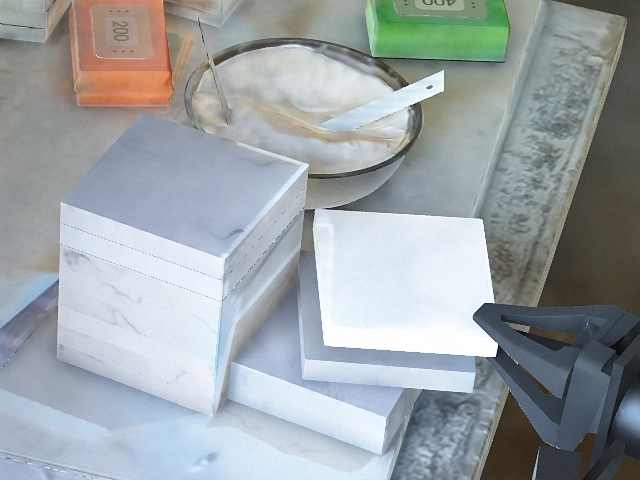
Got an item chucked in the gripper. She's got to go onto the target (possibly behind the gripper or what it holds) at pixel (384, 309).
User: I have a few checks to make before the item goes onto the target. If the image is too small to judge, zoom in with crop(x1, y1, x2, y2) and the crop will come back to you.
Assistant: crop(270, 100, 630, 460)
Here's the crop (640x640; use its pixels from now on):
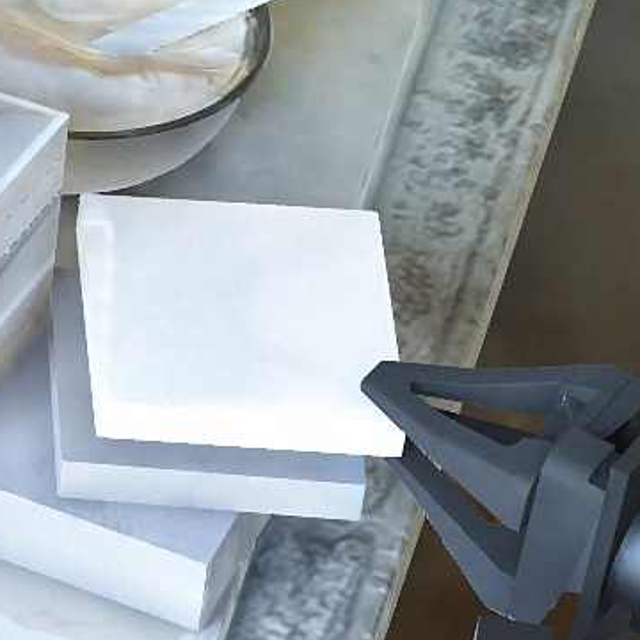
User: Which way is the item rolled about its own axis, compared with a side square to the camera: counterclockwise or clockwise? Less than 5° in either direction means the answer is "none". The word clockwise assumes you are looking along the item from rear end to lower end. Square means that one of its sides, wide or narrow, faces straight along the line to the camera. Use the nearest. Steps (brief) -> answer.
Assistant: Across its lower end, its midline runs from x=82, y=332 to x=386, y=346
Square to the camera, that would run from x=83, y=314 to x=386, y=364
So it's rolled about 10° counterclockwise
Final answer: Counterclockwise
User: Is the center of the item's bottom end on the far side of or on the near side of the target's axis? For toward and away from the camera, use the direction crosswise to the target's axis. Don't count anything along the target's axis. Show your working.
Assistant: Lower end at x=234, y=339, target at x=204, y=372
Gap along the axis ≈ 13.5 mm
Pushed straight on, it lands at x=230, y=372
Its miss has a component of 4.1 px to the far side
Scale that way ≈ 1.95 px/mm
Offset = 4.1 / 1.95 = 2.1 mm
Final answer: Far side
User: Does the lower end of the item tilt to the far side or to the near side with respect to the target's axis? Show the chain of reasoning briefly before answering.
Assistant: If it were straight, the item would be seen about 52° from end-on
It's seen about 48° from end-on
Its rear end leans 52 - 48 = 4° to the near side, so its lower end points to the far side
Final answer: Far side
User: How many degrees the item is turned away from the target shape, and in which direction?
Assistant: 2° counterclockwise
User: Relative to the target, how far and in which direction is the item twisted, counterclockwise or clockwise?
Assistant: It's twisted 2° counterclockwise.
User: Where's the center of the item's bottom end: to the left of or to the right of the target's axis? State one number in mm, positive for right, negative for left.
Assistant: 8.4
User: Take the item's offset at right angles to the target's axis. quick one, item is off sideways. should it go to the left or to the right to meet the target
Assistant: to the left
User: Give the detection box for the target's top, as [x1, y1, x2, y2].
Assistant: [48, 267, 367, 484]
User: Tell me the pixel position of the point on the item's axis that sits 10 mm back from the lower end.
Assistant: x=238, y=316
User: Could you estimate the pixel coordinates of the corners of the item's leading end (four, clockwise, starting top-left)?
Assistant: x=76, y=228, x=372, y=242, x=401, y=456, x=88, y=442
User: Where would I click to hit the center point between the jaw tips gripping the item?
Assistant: x=367, y=391
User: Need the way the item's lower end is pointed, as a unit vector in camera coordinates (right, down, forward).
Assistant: [-0.10, 0.75, 0.66]
